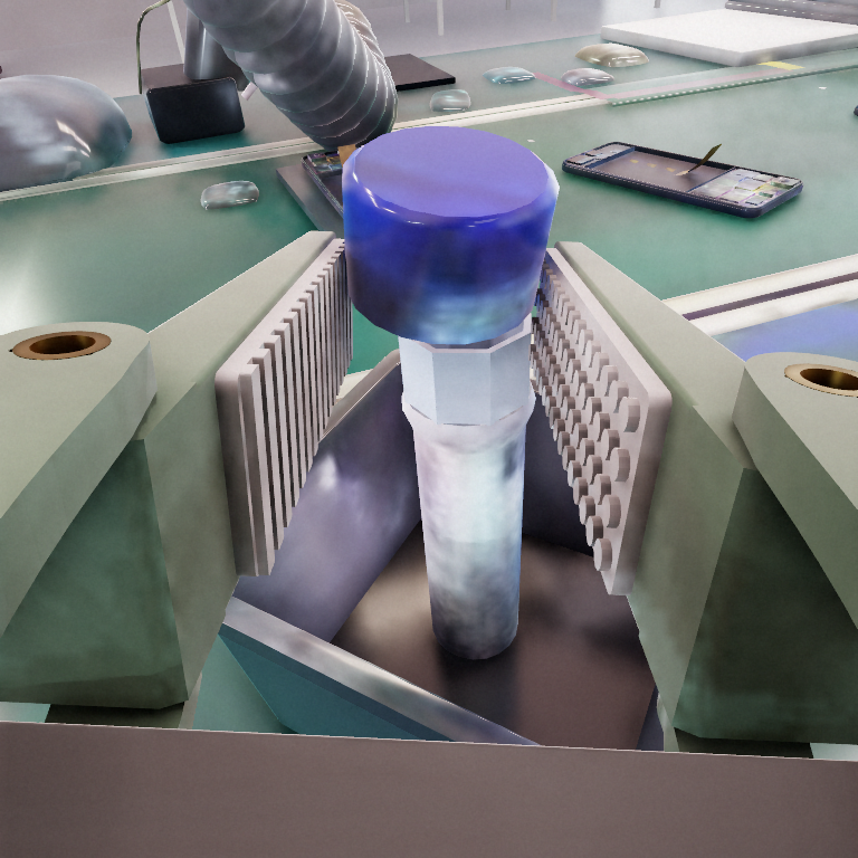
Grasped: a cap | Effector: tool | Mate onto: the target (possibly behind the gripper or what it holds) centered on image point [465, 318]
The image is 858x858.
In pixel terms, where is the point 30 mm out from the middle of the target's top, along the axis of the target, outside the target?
[461, 169]
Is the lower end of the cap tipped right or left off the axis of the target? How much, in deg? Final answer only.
left, 7°
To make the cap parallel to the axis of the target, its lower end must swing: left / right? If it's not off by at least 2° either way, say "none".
right
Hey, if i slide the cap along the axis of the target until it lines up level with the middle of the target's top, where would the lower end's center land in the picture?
[445, 348]
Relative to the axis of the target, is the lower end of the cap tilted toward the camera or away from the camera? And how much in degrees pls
away, 8°
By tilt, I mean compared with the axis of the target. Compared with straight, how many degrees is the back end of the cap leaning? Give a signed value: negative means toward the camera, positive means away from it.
-8°
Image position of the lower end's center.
[441, 283]
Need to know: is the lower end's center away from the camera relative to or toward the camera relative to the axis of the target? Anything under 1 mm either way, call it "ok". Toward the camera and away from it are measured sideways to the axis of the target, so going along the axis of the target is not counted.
toward
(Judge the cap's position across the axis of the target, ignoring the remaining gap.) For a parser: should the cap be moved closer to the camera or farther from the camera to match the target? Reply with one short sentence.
It should be moved farther from the camera.
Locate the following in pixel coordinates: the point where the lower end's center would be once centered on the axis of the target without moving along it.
[463, 254]
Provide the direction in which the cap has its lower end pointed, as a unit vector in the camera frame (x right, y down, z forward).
[-0.06, 0.68, 0.73]
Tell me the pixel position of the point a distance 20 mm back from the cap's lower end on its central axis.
[450, 177]
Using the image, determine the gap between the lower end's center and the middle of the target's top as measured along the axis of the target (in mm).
14 mm
